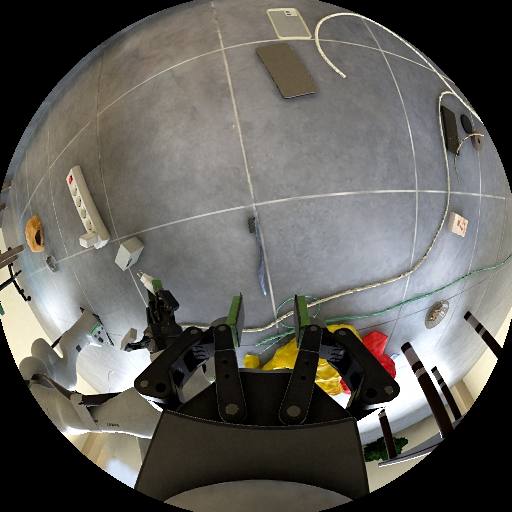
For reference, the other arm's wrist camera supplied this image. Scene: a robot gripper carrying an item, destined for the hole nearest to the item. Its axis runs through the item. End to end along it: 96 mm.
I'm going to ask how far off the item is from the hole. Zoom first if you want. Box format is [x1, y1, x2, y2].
[90, 210, 190, 310]
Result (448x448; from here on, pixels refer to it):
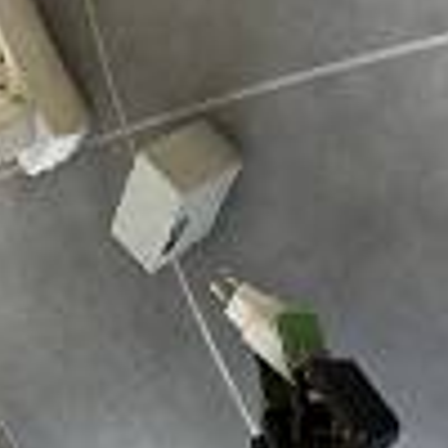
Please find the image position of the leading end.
(215, 276)
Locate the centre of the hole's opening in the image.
(174, 237)
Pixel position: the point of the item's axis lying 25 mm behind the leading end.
(245, 305)
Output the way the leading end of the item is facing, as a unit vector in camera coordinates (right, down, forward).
[-0.72, -0.67, -0.20]
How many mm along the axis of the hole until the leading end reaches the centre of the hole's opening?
Can't tell exactly at this size: roughly 0 to 47 mm. A closer look would settle it.
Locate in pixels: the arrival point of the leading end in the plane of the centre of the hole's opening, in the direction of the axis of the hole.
(177, 238)
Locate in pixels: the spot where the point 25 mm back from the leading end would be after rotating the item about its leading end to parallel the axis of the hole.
(245, 304)
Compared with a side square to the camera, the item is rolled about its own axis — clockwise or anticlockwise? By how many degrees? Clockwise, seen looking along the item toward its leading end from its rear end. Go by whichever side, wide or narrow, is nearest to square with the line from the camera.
Unclear from this view: probably between 41 deg clockwise and 1 deg clockwise. I'd look again from closer, or from another side.
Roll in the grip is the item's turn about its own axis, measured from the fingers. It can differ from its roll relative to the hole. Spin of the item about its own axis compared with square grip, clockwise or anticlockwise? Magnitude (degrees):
Hard to tell from this view: somewhere between 19 deg clockwise and 21 deg anticlockwise. A closer look or another angle would help.
